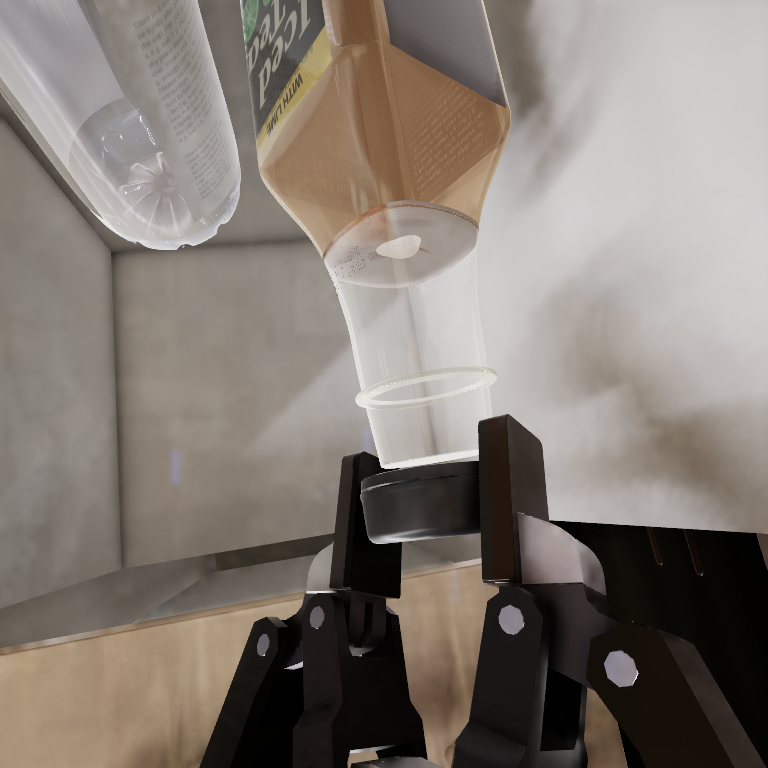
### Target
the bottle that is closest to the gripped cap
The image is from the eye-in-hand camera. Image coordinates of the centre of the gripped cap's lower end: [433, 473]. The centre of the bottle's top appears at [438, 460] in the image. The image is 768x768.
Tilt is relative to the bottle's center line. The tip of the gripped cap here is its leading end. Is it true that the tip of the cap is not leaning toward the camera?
Yes
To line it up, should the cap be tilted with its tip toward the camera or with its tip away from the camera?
Tilt it 5° with its tip toward the camera.
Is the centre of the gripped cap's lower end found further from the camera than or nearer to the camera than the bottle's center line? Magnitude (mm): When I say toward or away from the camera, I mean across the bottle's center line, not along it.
Can't tell exactly from this view: probably between 3 mm nearer and 16 mm further. A closer look or another angle would help.
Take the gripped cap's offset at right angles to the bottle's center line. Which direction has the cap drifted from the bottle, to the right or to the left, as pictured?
It has drifted to the left.
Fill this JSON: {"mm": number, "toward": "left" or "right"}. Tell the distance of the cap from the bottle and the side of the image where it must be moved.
{"mm": 2, "toward": "right"}
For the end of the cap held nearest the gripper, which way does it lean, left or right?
left
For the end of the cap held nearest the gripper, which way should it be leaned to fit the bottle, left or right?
right
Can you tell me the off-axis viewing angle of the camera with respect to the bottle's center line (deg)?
87°
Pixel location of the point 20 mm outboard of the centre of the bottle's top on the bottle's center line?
[451, 537]
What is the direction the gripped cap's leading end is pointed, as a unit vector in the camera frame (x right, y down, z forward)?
[-0.10, -0.95, 0.30]
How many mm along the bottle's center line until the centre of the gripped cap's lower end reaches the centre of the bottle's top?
3 mm
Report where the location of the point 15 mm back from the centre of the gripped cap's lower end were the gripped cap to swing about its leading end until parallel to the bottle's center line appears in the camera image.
[443, 531]
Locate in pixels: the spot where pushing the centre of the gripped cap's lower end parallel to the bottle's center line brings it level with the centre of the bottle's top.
[431, 461]
